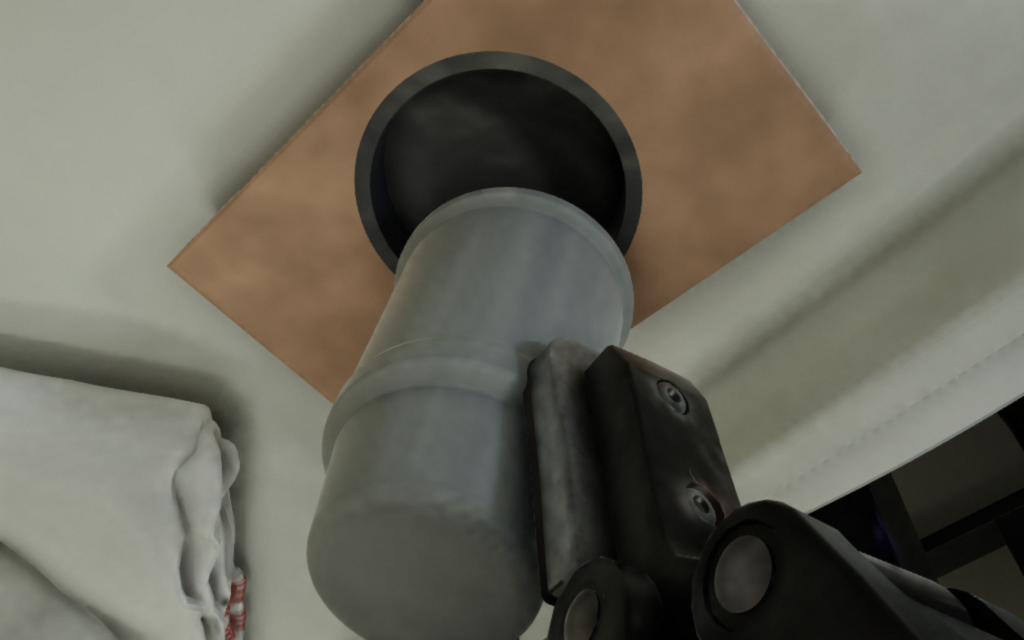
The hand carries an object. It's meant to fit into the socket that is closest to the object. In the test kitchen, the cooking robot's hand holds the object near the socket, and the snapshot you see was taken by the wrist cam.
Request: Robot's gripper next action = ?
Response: Tilt the object's rear end 3.6° right, pivoting on its leading end. Move the object 7 mm left and 15 mm closer to the camera. Then slide it straight in.
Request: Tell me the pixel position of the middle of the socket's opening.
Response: (496, 198)
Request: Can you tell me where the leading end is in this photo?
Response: (513, 297)
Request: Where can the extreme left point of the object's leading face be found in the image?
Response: (399, 267)
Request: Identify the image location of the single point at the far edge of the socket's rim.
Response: (474, 304)
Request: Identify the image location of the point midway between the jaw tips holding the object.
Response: (513, 457)
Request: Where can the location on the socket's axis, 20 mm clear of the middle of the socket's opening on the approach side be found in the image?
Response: (483, 246)
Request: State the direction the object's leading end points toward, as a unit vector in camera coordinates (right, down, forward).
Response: [0.15, -0.51, 0.85]
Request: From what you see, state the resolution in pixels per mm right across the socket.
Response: 5.3
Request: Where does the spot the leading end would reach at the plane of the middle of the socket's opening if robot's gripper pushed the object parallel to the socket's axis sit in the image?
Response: (518, 274)
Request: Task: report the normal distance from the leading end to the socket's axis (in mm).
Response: 17 mm
